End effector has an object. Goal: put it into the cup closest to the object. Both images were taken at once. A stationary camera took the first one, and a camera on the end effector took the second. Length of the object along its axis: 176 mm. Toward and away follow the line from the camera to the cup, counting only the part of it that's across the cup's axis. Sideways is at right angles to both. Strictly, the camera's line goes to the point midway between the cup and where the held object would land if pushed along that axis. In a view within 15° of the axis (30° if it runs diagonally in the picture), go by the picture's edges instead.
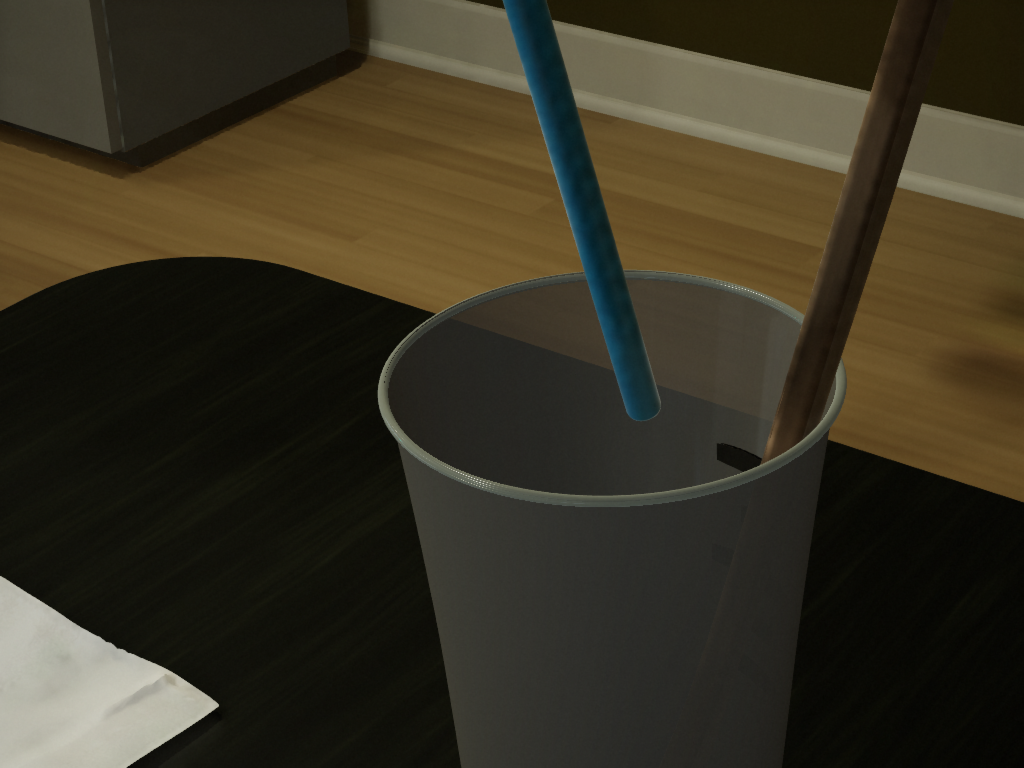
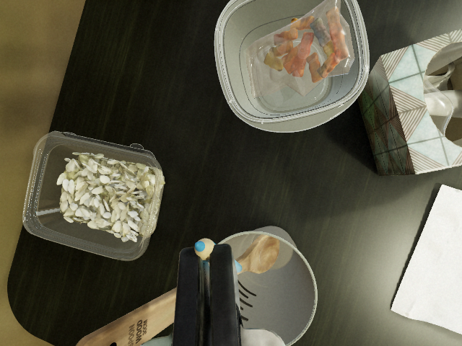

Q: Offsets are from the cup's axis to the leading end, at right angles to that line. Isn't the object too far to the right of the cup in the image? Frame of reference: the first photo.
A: Yes
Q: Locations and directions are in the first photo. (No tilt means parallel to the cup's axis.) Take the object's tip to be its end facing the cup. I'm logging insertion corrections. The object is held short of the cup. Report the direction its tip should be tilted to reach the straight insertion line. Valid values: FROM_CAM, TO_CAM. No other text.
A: TO_CAM
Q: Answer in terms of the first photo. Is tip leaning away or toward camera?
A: away
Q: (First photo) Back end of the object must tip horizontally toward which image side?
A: Right
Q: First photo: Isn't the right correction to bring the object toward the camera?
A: No
